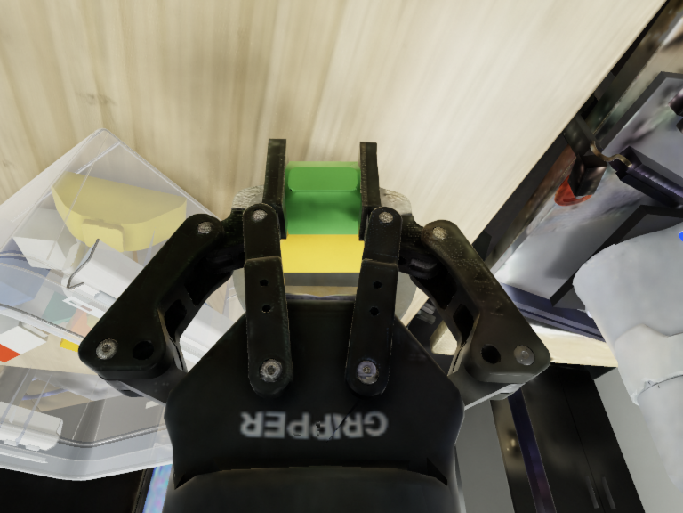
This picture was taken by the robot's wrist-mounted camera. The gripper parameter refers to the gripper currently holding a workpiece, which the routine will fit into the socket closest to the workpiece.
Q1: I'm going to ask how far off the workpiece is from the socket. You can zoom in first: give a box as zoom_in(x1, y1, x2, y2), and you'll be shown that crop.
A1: zoom_in(220, 100, 440, 320)
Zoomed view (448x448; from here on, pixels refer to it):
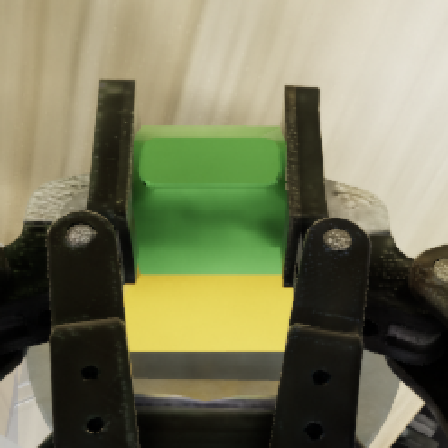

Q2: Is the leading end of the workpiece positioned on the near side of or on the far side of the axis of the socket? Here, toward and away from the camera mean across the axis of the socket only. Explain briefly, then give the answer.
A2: Leading end at (215, 297), socket at (216, 326)
Gap along the axis ≈ 14.8 mm
Pushed straight in, it lands at (215, 317)
Its miss has a component of 9.2 px to the far side
Scale that way ≈ 3.16 px/mm
Offset = 9.2 / 3.16 = 2.9 mm
Answer: far side

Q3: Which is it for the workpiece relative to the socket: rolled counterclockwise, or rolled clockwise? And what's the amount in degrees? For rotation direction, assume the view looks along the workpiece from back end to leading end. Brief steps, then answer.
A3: Across its leading end, its midline runs from (100, 297) to (329, 297)
Matched to the socket, that would run from (100, 296) to (329, 299)
So it's rolled about 1° counterclockwise
Answer: counterclockwise, 1°
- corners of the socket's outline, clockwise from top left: (109, 273), (324, 277), (328, 381), (102, 378)
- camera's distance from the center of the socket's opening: 25.2 cm
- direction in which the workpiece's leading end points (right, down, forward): [-0.02, 0.37, 0.93]
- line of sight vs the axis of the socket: 21°
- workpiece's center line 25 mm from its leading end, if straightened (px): (214, 258)
